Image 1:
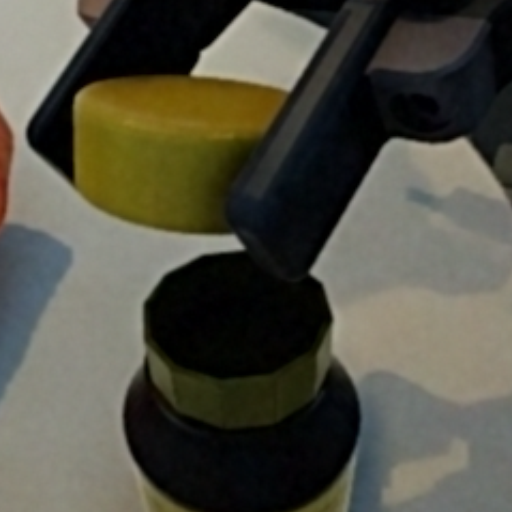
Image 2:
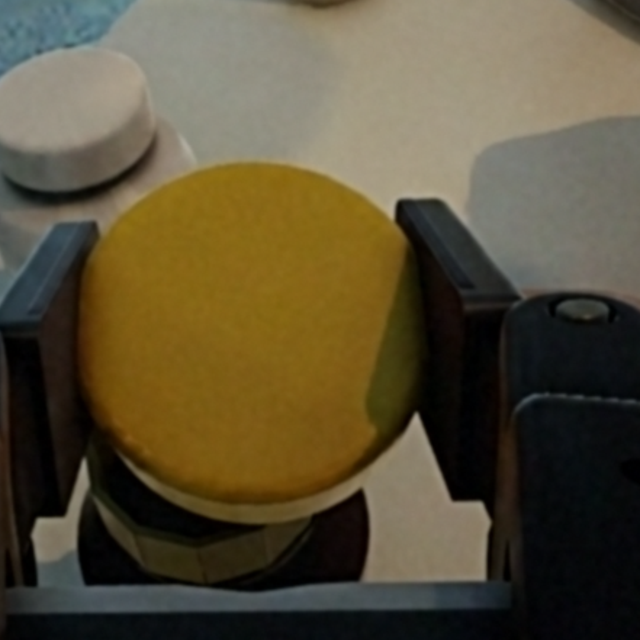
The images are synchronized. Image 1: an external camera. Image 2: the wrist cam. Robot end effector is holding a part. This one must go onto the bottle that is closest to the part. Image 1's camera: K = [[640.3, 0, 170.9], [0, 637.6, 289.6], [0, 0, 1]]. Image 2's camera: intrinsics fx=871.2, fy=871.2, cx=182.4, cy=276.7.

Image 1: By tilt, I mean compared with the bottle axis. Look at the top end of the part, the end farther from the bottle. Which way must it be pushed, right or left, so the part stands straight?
Left

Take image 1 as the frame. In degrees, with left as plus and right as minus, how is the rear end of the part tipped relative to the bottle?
-9°

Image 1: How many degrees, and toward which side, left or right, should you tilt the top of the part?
9 degrees, left

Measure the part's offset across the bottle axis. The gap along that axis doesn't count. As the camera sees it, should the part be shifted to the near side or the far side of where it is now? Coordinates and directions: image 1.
the near side

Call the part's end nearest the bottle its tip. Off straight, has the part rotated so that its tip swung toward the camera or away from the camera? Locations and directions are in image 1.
Toward the camera

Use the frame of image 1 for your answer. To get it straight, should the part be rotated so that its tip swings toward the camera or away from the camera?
Away from the camera

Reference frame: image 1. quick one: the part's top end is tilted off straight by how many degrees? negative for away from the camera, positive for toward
-15°

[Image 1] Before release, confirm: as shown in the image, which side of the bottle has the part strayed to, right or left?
Left
